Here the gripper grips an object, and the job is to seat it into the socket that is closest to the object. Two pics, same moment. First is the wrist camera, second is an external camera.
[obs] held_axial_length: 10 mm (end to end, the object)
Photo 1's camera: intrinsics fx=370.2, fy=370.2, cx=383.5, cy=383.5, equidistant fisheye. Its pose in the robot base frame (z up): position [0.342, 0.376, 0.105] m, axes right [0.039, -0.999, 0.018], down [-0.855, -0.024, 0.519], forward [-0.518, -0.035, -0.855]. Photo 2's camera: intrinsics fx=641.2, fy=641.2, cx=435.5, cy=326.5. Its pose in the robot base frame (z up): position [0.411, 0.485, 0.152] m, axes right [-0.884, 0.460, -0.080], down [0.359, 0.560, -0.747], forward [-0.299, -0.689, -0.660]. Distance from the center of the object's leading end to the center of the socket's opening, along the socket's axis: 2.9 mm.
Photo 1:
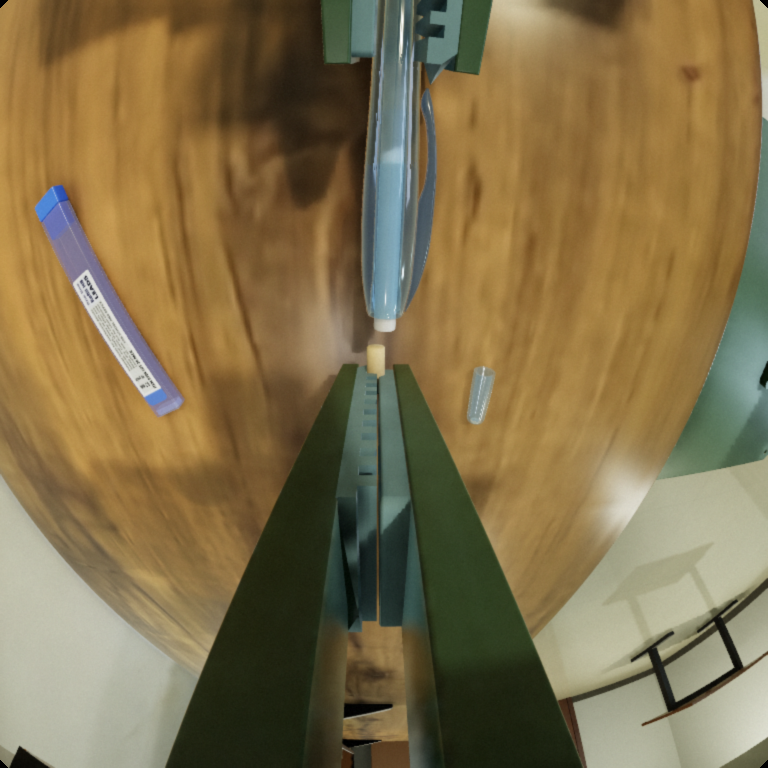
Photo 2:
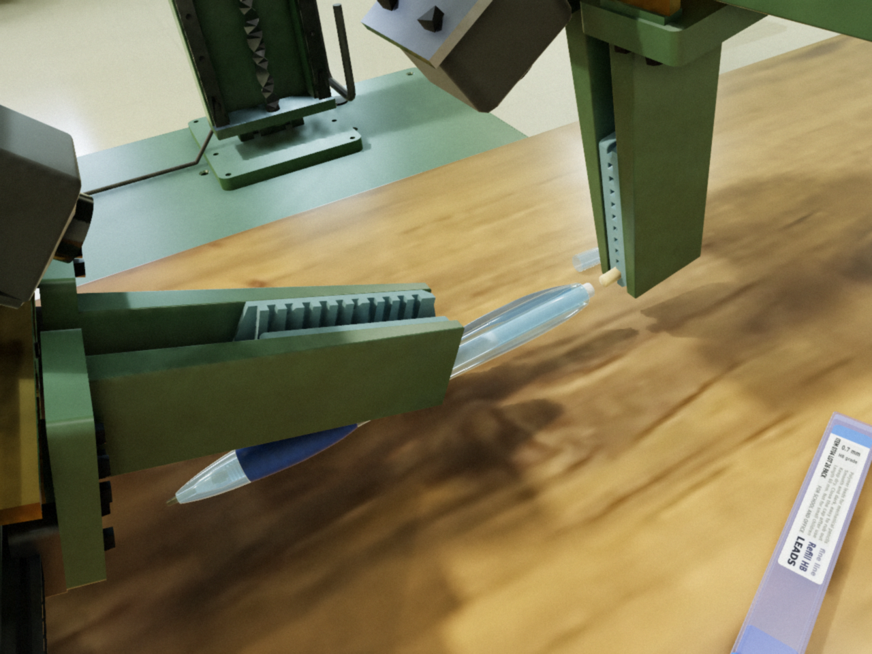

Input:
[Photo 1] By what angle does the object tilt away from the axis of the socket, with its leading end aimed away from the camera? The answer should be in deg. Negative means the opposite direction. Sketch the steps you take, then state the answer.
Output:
Leading end at (375, 346)
10 mm back along its center line: (375, 393)
If it were straight, that would be at (374, 391)
The difference has a component of 2.3 px toward the camera
At about 2.22 px/mm, that's 2.3 / 2.22 = 1.0 mm
Its rear end leans asin(1.0 / 10) = 6° that way, so its leading end points away from the camera
=> 6
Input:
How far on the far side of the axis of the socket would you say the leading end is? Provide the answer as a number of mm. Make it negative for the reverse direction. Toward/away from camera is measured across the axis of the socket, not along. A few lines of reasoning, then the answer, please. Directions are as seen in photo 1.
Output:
Photo 1: leading end at (375, 346), socket at (384, 328)
Photo 2: leading end at (602, 282), socket at (590, 289)
Let g be the gap along the axis, d the offset away from photo 1's camera, and s the offset to the right in photo 1
s ≈ -1.6 mm
In photo 1 it looks 3.5 mm out along the axis: 0.96 g - 0.3 d = 3.5
In photo 2 it looks -0.2 mm across the axis (down is positive): 0.65 d - 0.76 s = -0.2
Solving: g = 3.0 mm, d = -2.2 mm
=> -2.2
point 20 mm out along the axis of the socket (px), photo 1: (381, 415)
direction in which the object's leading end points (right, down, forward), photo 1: [0.01, -0.94, -0.34]
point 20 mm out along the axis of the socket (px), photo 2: (646, 260)
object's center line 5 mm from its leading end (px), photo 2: (616, 273)
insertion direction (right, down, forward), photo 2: [-0.87, 0.43, -0.24]
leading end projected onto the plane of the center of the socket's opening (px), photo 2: (594, 286)
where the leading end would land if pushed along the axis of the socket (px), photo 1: (376, 331)
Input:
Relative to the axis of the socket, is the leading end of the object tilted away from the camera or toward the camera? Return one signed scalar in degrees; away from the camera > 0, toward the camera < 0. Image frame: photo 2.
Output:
4
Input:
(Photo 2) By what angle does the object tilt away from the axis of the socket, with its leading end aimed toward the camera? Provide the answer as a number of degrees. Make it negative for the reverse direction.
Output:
-4
